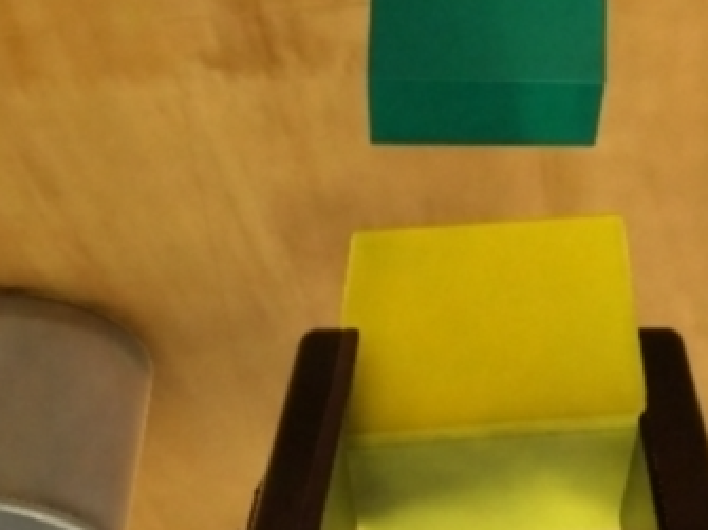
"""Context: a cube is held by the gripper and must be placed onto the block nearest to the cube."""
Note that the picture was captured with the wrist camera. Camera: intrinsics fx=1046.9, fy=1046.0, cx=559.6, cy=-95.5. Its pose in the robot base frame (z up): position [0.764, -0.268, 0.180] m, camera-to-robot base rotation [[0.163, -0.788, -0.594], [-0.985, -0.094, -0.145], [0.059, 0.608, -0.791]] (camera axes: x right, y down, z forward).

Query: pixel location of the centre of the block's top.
(485, 114)
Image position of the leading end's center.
(496, 278)
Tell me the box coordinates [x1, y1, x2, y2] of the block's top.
[365, 76, 607, 150]
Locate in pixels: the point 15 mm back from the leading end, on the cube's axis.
(497, 387)
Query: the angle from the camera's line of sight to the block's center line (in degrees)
49
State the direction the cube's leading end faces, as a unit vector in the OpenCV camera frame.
[-0.05, -0.61, 0.79]
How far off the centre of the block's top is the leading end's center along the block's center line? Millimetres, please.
32.8 mm
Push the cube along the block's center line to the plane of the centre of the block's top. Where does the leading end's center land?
(494, 96)
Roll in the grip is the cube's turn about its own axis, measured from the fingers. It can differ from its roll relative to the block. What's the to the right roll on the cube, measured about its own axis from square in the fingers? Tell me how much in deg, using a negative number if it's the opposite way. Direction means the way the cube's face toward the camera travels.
-6
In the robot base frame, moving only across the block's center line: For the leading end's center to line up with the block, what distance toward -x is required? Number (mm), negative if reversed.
4.5
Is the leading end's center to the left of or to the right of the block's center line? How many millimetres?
1.6 mm right
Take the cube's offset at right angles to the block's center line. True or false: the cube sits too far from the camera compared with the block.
False
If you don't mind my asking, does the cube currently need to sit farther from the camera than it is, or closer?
farther
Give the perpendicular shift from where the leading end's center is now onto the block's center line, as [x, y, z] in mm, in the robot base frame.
[-4.5, 1.0, 0.0]
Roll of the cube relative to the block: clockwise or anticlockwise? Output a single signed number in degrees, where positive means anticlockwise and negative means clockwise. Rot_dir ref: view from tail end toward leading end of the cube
8
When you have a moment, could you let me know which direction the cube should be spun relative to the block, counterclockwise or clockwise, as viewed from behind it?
Clockwise
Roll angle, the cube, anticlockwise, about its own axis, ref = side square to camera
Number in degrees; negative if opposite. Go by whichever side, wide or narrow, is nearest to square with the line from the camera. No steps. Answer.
4
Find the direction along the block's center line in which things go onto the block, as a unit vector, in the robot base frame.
[0.00, 0.00, -1.00]
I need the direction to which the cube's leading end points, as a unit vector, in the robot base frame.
[0.01, 0.00, -1.00]
